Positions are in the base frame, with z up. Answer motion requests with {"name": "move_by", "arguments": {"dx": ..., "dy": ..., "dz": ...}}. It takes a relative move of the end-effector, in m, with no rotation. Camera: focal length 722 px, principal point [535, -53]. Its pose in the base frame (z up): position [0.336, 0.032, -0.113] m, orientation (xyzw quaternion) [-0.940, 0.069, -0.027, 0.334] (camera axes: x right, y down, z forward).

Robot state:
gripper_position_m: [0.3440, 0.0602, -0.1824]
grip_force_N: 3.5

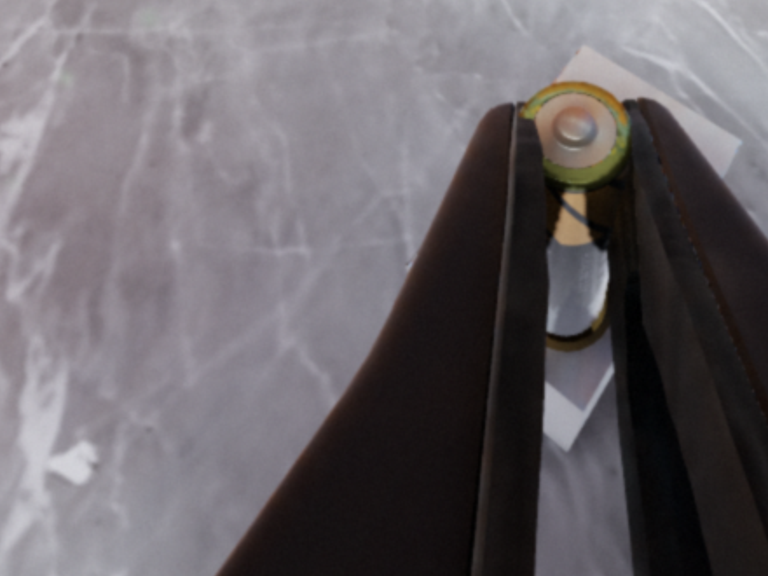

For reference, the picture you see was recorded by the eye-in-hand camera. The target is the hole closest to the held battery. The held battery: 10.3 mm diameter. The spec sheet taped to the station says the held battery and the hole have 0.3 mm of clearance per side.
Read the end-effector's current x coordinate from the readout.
0.3440
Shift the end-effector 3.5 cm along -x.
{"name": "move_by", "arguments": {"dx": -0.0350, "dy": 0.0000, "dz": 0.0000}}
